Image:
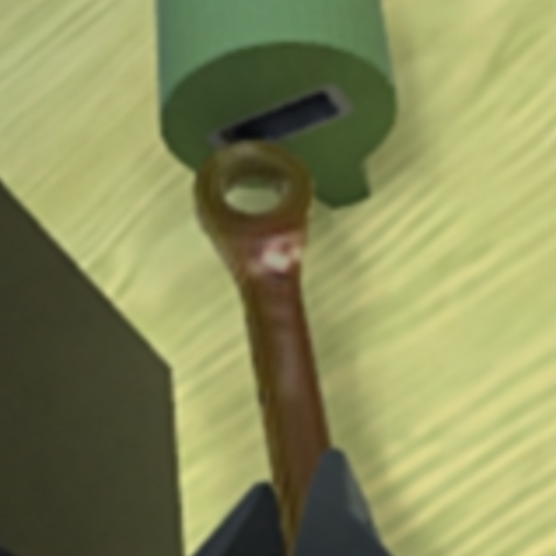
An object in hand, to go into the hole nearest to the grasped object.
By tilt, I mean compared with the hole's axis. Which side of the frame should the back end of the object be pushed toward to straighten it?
Left
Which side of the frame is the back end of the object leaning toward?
Right
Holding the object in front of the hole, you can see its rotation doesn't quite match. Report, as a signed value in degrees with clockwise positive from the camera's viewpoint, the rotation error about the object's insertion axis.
+31 degrees
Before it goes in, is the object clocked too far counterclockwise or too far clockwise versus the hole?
clockwise
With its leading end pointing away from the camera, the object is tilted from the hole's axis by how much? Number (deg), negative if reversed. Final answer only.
3
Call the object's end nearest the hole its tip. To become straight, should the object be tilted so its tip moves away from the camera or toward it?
It should be tilted so its tip moves toward the camera.
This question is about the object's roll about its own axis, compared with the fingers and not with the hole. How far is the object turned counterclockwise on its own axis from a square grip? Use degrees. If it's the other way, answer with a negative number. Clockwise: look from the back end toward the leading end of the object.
-23
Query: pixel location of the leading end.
(244,151)
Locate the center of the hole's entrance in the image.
(279,123)
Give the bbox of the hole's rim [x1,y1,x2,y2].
[216, 89, 342, 153]
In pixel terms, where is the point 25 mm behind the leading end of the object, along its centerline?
(260,239)
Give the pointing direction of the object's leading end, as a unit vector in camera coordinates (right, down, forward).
[-0.15, -0.86, 0.49]
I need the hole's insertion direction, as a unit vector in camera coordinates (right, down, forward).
[-0.07, -0.90, 0.44]
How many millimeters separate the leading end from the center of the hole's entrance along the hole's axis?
7 mm
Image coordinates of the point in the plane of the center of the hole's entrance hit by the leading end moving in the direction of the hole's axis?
(243,127)
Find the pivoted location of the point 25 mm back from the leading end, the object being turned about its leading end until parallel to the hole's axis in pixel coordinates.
(252,243)
